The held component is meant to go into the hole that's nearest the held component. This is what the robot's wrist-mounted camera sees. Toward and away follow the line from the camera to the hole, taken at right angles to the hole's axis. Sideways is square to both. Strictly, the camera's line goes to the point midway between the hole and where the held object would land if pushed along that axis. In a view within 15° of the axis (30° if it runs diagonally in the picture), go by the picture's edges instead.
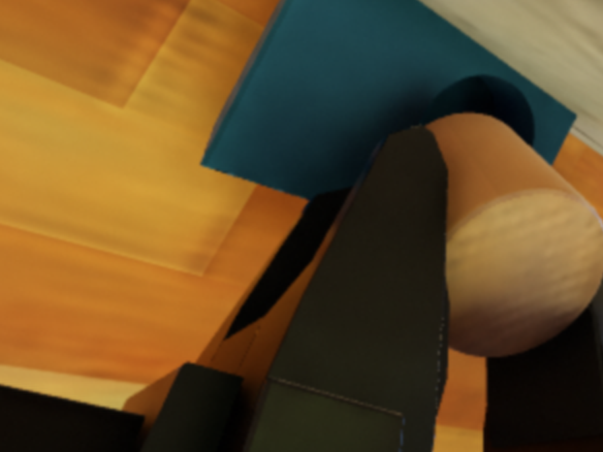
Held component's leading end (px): (460, 178)
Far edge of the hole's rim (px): (520, 174)

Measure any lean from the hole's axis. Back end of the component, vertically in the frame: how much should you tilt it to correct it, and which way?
10°, up

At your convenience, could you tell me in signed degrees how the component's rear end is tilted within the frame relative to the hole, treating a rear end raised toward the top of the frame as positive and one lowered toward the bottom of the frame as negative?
-10°
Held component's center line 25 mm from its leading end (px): (509, 260)

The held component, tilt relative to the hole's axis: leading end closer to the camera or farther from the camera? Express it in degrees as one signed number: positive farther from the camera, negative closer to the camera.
+3

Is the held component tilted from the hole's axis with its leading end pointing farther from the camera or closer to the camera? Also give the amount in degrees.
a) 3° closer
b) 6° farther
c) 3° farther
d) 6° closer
c
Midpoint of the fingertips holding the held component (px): (472, 205)
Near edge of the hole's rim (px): (429, 104)

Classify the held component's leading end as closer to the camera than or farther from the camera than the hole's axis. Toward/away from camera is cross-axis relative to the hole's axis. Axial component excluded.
Closer

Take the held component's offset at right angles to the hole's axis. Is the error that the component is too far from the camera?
No
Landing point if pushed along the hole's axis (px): (449, 168)
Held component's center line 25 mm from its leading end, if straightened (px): (532, 240)

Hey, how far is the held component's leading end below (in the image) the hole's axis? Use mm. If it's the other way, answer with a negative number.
+8.3

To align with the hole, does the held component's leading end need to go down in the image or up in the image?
Up
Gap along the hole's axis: 5.4 mm
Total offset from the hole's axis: 8.6 mm
